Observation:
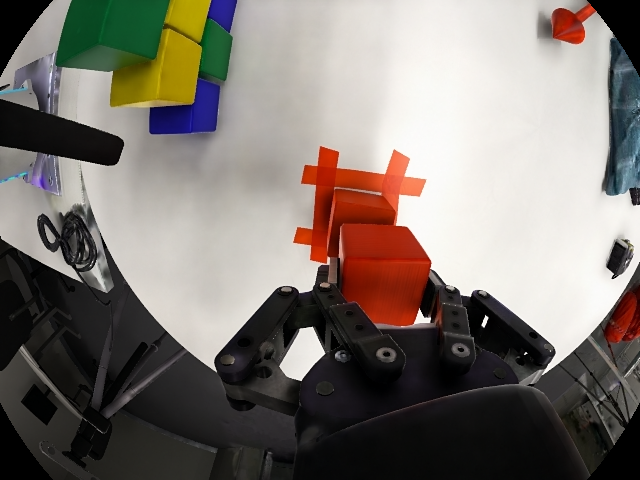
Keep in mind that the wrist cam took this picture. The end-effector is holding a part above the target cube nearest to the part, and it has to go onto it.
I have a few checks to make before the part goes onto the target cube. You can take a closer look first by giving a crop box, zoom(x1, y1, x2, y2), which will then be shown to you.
zoom(280, 150, 450, 320)
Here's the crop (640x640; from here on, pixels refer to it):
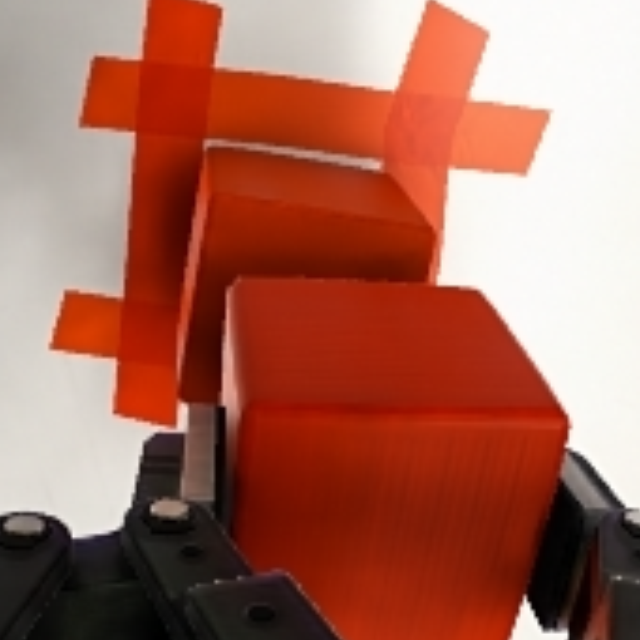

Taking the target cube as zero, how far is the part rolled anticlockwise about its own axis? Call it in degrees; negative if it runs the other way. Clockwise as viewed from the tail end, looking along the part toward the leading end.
+7

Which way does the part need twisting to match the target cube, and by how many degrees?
Clockwise, 7°

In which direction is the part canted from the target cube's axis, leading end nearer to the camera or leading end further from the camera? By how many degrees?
0 degrees

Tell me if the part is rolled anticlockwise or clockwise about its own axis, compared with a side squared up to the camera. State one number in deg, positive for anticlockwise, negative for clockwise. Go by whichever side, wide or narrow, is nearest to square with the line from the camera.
-20

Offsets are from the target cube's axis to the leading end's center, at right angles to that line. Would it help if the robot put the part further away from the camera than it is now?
No

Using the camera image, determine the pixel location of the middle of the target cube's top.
(305, 321)

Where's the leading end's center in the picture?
(346, 396)

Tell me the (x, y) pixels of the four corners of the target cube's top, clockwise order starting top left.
(208, 192), (442, 230), (387, 436), (174, 407)

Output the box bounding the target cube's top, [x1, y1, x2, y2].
[174, 192, 442, 436]

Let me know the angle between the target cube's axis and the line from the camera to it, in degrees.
24 degrees

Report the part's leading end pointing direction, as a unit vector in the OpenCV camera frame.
[0.06, -0.42, 0.91]

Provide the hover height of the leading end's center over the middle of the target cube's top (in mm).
19.1 mm

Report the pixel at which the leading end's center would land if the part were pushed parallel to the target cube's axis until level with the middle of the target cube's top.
(335, 355)
